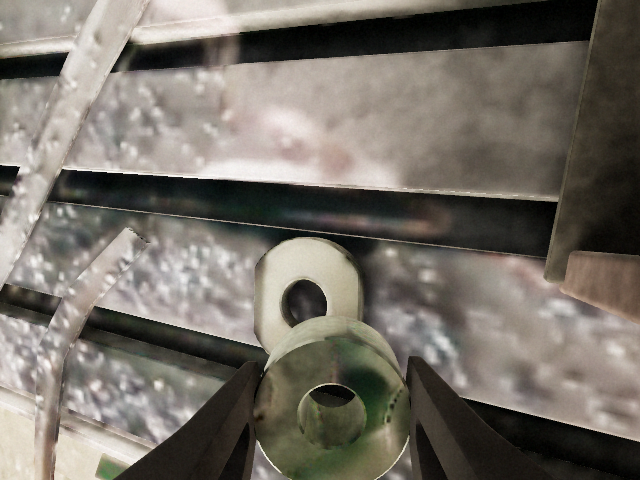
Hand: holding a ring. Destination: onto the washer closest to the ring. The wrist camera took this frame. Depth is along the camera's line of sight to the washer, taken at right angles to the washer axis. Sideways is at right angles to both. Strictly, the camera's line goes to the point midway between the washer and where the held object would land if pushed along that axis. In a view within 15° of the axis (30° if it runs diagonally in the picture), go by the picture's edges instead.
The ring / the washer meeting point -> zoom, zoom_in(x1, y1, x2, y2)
zoom_in(130, 90, 520, 480)
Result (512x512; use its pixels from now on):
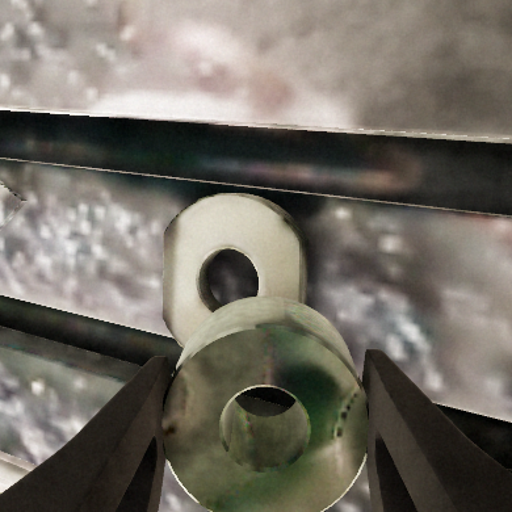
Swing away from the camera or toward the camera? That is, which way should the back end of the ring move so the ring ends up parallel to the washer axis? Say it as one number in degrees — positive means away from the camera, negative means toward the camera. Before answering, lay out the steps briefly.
Leading end at [265, 381]
20 mm back along its center line: [264, 427]
If it were straight, that would be at [228, 414]
The difference has a component of 22.9 px toward the camera
At about 4.55 px/mm, that's 22.9 / 4.55 = 5.0 mm
Its back end leans asin(5.0 / 20) = 14° that way, so its leading end points away from the camera
Answer: 14
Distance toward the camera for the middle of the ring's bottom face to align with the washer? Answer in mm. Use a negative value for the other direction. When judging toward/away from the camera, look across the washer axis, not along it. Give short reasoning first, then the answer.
Leading end at [265, 381], washer at [227, 282]
Gap along the axis ≈ 12.0 mm
Pushed straight on, it lands at [283, 366]
Its miss has a component of 8.8 px toward the camera
Scale that way ≈ 3.56 px/mm
Offset = 8.8 / 3.56 = 2.5 mm
Answer: -2.5
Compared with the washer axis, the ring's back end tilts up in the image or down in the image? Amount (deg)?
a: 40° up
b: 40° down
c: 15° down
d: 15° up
c
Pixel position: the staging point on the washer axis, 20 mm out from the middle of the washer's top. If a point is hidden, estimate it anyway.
[189, 295]
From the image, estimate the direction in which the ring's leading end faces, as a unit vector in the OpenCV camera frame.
[0.04, -0.09, 1.00]
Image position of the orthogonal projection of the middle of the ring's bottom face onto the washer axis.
[205, 289]
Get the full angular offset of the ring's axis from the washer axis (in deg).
21°
